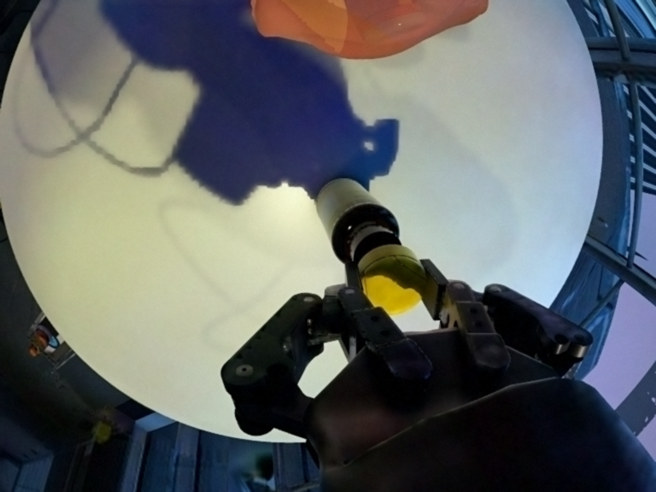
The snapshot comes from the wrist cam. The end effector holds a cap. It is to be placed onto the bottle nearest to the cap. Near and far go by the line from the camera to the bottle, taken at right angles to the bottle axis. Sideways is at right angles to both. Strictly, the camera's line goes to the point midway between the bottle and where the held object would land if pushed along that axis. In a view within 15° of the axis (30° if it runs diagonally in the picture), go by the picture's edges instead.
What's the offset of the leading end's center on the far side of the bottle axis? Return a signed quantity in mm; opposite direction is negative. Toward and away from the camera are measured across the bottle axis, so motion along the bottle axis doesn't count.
6.3

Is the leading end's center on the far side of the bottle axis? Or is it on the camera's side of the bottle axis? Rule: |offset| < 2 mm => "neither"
Far side

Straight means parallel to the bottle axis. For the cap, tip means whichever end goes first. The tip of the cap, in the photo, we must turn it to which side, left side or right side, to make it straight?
left
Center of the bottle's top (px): [378, 255]
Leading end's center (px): [388, 272]
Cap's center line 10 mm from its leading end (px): [391, 283]
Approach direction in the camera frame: [-0.17, -0.44, 0.88]
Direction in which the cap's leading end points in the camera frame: [-0.02, -0.52, 0.85]
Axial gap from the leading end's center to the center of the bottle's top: 11.8 mm
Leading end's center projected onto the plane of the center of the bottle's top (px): [381, 263]
